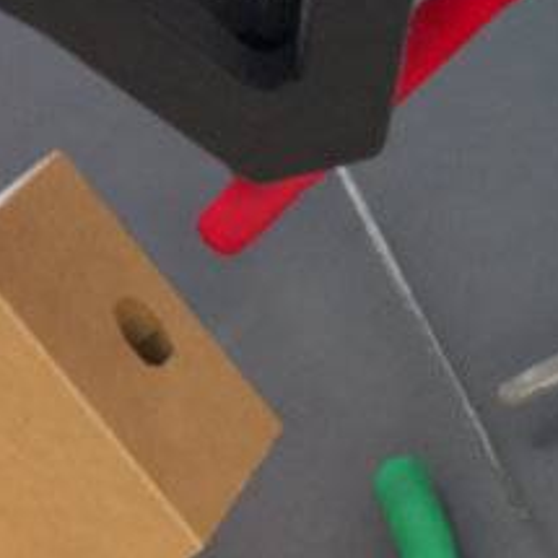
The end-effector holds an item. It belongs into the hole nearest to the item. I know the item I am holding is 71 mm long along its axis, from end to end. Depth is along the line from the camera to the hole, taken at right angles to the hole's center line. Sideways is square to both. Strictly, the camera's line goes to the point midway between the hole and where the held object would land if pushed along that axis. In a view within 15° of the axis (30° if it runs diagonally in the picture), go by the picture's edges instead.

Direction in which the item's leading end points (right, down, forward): [-0.63, 0.54, 0.56]
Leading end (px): [211, 241]
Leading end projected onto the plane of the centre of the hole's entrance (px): [114, 311]
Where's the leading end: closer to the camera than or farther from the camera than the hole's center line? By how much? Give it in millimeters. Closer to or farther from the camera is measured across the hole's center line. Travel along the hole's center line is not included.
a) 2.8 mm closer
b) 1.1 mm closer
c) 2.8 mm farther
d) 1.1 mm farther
a
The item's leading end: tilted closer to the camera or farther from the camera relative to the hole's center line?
Farther
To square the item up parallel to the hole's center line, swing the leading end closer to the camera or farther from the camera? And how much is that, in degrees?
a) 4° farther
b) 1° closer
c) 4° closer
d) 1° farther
c
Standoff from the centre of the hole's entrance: 14.4 mm
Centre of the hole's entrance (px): [144, 332]
